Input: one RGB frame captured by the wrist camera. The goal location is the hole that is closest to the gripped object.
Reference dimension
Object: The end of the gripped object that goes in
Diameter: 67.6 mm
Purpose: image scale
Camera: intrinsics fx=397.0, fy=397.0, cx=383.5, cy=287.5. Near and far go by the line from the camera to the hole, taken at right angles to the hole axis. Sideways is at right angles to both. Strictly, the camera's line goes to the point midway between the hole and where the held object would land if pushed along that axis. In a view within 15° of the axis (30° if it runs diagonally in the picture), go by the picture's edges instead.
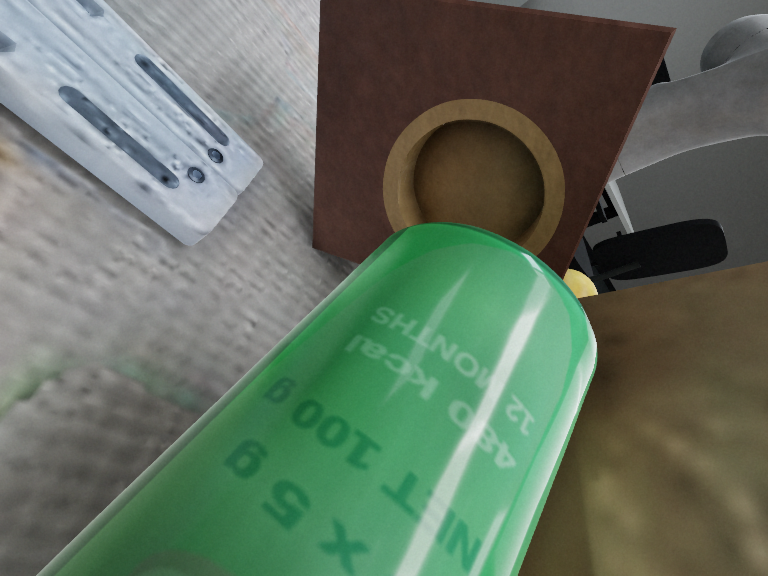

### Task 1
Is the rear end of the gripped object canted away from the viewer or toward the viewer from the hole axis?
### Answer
Away

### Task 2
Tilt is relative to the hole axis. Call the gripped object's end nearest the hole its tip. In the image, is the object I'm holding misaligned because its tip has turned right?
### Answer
Yes

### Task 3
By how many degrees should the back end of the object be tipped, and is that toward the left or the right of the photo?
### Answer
5°, toward the right.
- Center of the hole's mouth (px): (465, 198)
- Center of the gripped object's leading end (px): (472, 317)
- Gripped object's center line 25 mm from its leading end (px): (429, 381)
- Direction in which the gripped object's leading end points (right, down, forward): [0.57, -0.61, 0.55]
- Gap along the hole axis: 83.1 mm
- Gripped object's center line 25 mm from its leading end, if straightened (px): (449, 372)
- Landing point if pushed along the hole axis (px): (514, 221)
